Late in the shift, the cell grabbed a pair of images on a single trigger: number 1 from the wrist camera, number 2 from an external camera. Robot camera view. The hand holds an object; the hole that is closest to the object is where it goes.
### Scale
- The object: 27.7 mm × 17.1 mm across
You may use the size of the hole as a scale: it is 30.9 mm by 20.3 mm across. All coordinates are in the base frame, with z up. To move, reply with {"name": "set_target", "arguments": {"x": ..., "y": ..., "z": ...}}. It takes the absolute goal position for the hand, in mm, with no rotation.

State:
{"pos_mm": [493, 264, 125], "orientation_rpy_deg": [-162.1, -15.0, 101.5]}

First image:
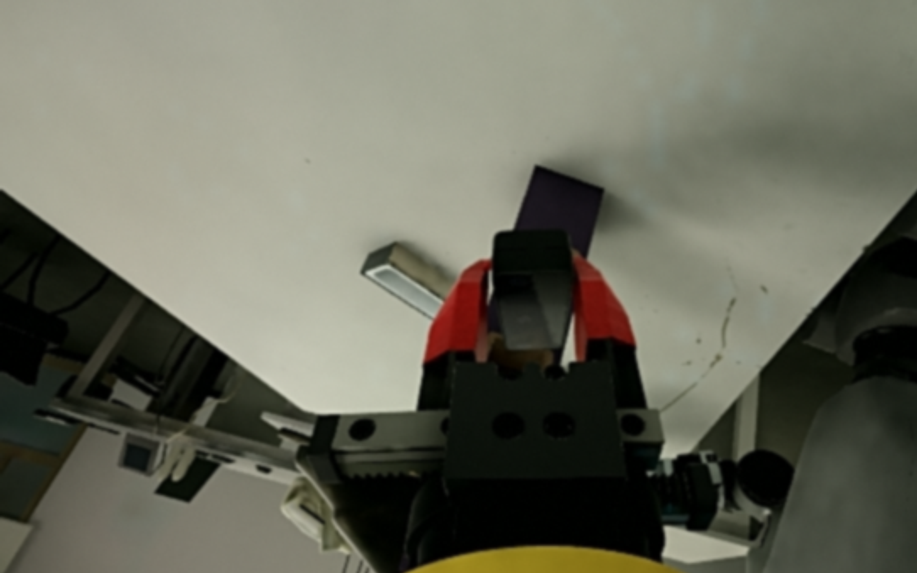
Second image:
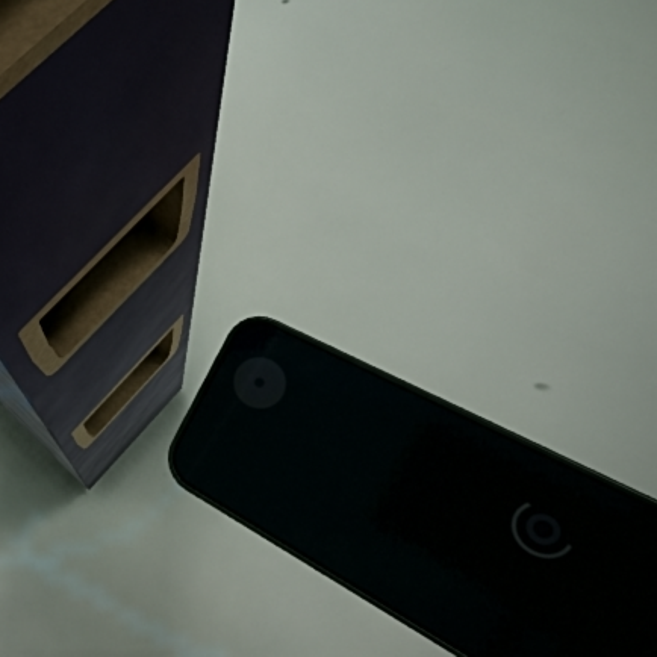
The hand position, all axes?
[493, 264, 125]
